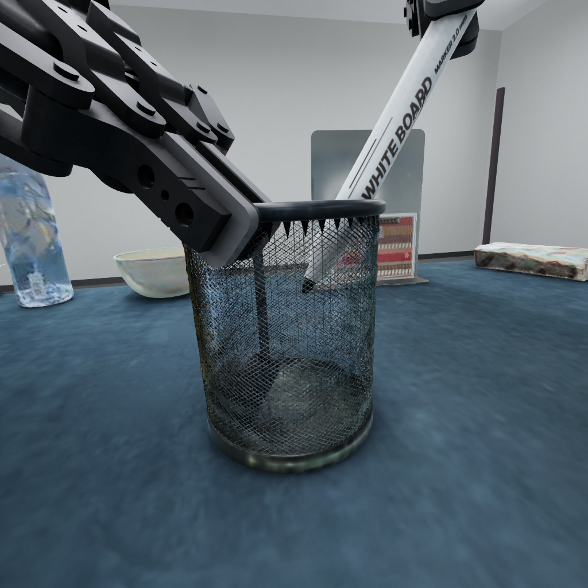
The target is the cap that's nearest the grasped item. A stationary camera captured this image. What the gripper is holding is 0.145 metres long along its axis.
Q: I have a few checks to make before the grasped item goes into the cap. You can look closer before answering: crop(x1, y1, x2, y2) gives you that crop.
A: crop(200, 210, 410, 420)
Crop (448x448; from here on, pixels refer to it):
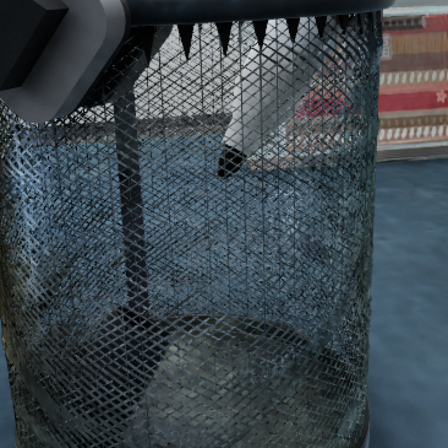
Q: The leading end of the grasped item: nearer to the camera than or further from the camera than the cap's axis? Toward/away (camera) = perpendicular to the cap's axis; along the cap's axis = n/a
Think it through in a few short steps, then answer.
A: Leading end at [221, 178], cap at [143, 323]
Gap along the axis ≈ 34.2 mm
Pushed straight in, it lands at [135, 337]
Its miss has a component of 16.1 px nearer to the camera
Scale that way ≈ 1.28 px/mm
Offset = 16.1 / 1.28 = 12.6 mm
So: nearer
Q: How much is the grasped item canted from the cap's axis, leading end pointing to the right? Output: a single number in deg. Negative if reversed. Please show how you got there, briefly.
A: Leading end at [221, 178]
30 mm back along its center line: [296, 38]
If it were straight, that would be at [296, 37]
The difference has a component of 0.2 px to the right
At about 5.29 px/mm, that's 0.2 / 5.29 = 0.0 mm
Its rear end leans asin(0.0 / 30) = 0° that way
So: 0
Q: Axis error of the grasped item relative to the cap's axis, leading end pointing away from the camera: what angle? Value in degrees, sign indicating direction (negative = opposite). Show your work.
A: If it were straight, the grasped item would be seen about 90° from end-on
It's seen about 92° from end-on
Its rear end leans 92 - 90 = 2° further from the camera, so its leading end points nearer to the camera
So: -2
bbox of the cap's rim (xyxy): [115, 307, 170, 339]
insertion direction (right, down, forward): [-0.47, 0.88, 0.01]
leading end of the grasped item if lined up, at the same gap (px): [220, 178]
